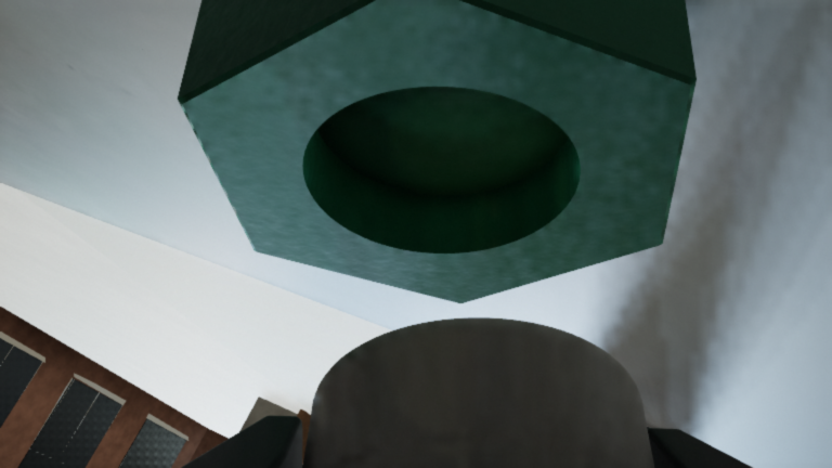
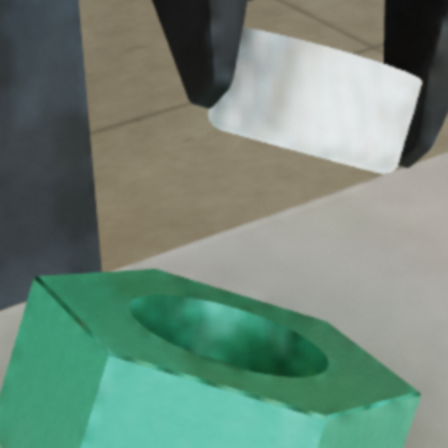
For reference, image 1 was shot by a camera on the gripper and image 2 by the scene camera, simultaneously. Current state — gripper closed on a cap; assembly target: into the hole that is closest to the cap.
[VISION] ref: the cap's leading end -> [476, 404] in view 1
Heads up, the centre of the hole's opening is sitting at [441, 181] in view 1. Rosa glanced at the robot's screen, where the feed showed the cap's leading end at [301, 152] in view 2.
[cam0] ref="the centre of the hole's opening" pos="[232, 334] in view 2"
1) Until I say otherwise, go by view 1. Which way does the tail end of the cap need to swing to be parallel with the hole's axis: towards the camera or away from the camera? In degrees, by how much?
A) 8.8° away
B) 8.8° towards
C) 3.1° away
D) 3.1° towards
A
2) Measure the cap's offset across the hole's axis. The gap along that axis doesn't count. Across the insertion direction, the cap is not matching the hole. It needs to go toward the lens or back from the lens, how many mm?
Back from the lens, 6.7 mm.
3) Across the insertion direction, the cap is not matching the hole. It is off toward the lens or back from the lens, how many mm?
Toward the lens, 6.7 mm.
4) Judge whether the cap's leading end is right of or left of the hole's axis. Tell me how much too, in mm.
Right, 5.5 mm
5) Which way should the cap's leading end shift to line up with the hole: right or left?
Left
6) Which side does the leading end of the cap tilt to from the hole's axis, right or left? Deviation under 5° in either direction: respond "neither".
neither
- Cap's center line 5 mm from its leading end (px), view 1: [476, 442]
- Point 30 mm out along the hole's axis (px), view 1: [432, 372]
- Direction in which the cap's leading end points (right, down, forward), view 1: [0.04, -0.75, 0.66]
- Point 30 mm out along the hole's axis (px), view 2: [279, 188]
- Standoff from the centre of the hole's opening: 36.7 mm
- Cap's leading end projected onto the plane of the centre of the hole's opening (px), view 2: [245, 327]
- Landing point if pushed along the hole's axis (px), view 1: [481, 154]
